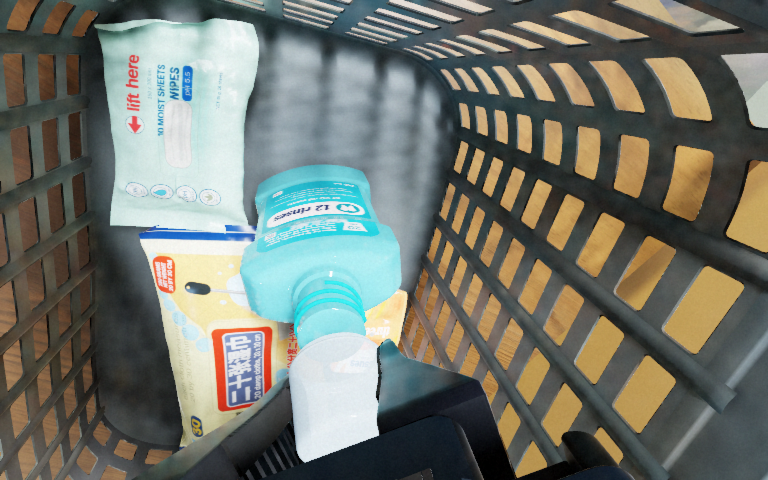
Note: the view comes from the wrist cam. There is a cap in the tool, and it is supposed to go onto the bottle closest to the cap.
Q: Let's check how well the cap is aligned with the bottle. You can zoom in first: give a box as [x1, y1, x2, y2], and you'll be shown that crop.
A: [270, 270, 450, 450]
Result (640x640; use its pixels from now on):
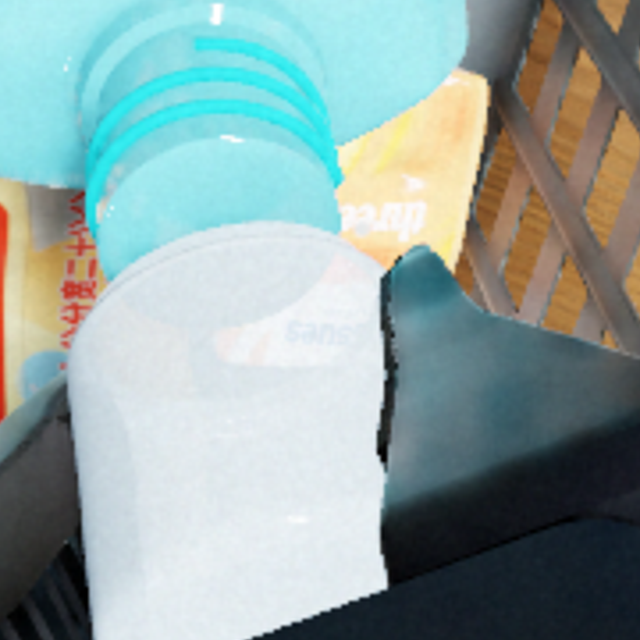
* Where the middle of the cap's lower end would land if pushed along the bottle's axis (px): [227, 262]
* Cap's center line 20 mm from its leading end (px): [266, 496]
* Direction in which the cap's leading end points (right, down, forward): [-0.24, -0.62, 0.75]
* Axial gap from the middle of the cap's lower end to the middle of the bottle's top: 8.4 mm
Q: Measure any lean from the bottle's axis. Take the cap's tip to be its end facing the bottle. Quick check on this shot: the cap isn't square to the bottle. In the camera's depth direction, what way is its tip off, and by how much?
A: Toward the camera, 13°
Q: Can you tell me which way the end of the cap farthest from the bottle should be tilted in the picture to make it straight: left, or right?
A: Left
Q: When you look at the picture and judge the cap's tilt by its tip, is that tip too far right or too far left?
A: The tip is too far left.
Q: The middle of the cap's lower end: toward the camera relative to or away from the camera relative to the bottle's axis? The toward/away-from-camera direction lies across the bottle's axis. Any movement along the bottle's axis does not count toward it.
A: Away
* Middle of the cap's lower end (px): [234, 316]
